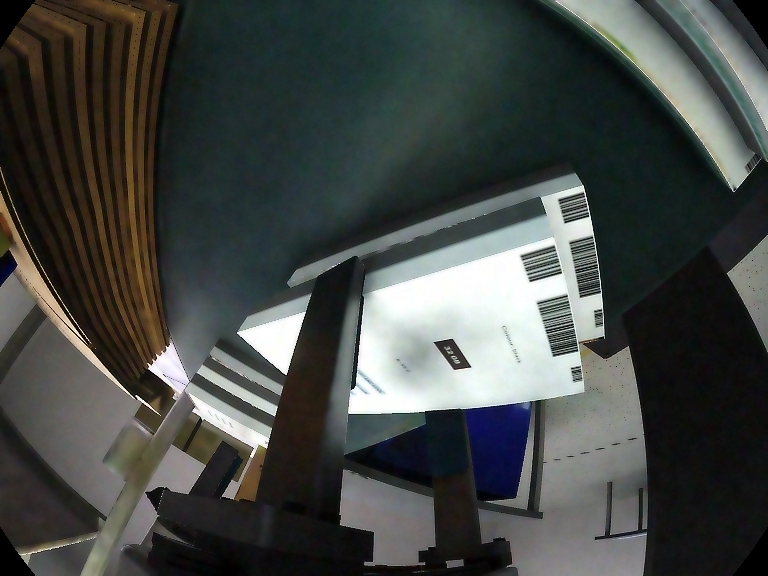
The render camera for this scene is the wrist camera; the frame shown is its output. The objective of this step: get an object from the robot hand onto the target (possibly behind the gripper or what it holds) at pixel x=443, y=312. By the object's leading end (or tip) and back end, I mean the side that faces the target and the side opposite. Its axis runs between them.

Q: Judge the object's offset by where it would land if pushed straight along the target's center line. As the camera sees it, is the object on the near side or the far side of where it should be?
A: the far side
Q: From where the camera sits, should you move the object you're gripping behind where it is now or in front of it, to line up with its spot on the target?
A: In front
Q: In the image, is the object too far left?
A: Yes
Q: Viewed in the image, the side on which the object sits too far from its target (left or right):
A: Left
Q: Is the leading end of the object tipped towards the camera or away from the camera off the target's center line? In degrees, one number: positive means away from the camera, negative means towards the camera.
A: 0
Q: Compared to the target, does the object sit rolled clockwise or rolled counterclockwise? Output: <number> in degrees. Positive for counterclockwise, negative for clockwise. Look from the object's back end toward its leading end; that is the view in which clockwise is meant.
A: 1
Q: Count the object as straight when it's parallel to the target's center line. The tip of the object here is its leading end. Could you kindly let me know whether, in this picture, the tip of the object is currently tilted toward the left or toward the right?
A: The tip is tilted toward the left.
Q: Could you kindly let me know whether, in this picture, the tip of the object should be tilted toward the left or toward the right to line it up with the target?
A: The tip should be tilted toward the right.
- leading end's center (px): (407, 327)
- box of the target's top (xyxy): [285, 184, 605, 372]
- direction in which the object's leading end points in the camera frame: [0.25, -0.68, 0.69]
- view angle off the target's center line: 48°
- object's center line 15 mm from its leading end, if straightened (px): (400, 351)
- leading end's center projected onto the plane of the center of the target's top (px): (412, 313)
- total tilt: 2°
